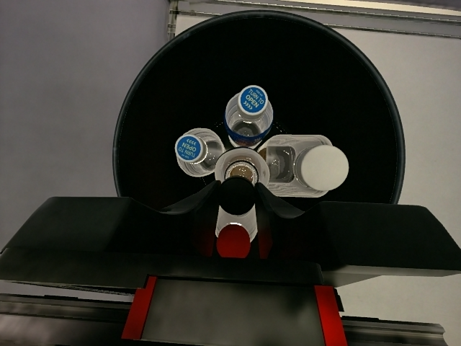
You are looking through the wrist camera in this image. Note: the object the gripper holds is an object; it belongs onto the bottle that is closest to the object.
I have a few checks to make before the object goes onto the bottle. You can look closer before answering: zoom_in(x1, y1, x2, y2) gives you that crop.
zoom_in(190, 150, 290, 250)
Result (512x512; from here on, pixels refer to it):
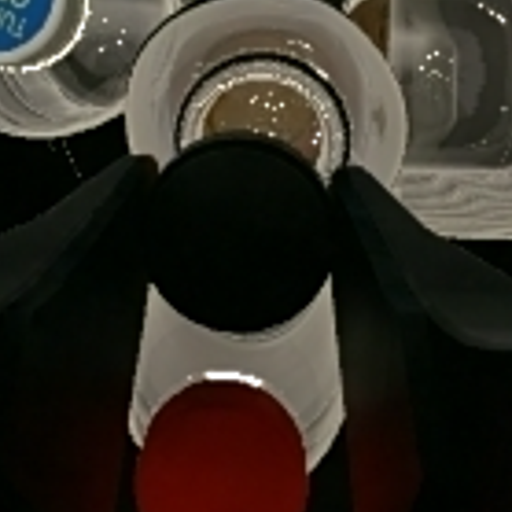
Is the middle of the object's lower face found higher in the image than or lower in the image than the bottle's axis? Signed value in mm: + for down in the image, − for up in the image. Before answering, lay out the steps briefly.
Leading end at (239, 222), bottle at (260, 147)
Gap along the axis ≈ 1.5 mm
Pushed straight on, it lands at (239, 221)
Its miss has a component of 74.2 px down in the image
Scale that way ≈ 6.14 px/mm
Offset = 74.2 / 6.14 = 12.1 mm
So: +12.1
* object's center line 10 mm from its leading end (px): (237, 236)
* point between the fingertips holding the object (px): (240, 149)
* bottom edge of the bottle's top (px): (260, 223)
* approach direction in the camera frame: [0.07, -0.06, 1.00]
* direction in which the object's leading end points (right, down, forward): [0.07, -0.09, 0.99]
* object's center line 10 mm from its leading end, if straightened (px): (236, 234)
